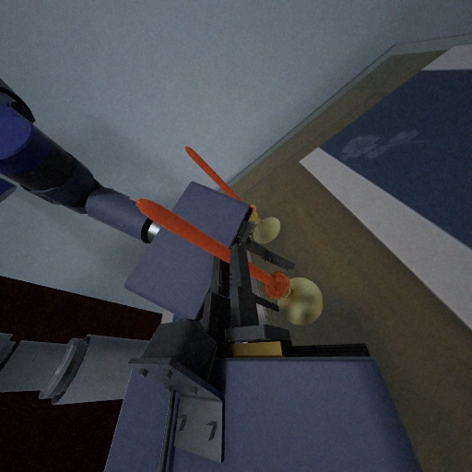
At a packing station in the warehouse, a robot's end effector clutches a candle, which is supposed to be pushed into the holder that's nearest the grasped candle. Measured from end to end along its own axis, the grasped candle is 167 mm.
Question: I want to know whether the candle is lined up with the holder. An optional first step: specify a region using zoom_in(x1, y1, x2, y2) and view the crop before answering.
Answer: zoom_in(220, 240, 320, 340)
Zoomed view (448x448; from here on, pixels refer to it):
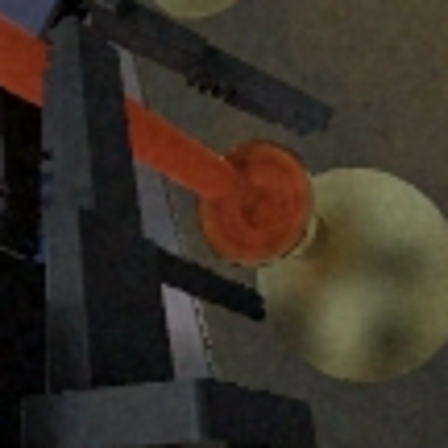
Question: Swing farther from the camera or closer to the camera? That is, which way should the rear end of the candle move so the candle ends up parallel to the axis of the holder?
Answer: Farther
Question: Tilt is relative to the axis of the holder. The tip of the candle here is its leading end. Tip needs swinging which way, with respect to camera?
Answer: Toward the camera.
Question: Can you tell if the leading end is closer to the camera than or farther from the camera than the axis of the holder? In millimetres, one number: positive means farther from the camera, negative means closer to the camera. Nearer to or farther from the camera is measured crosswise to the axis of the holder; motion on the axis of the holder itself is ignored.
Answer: 8.1
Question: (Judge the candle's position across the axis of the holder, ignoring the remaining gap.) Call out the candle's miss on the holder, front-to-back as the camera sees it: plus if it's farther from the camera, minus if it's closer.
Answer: +8.1 mm
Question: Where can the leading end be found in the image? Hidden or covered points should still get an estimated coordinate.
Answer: [216, 179]
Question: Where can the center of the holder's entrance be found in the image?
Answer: [251, 200]
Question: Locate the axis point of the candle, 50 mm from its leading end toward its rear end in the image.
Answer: [123, 123]
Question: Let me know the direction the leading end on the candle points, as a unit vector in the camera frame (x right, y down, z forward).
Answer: [0.56, 0.44, 0.70]
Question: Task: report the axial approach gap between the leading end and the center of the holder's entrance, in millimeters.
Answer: 6.9 mm
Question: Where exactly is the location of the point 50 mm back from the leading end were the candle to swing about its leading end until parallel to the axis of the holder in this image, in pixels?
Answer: [107, 106]
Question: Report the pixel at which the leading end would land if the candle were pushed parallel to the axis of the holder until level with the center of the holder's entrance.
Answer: [228, 187]
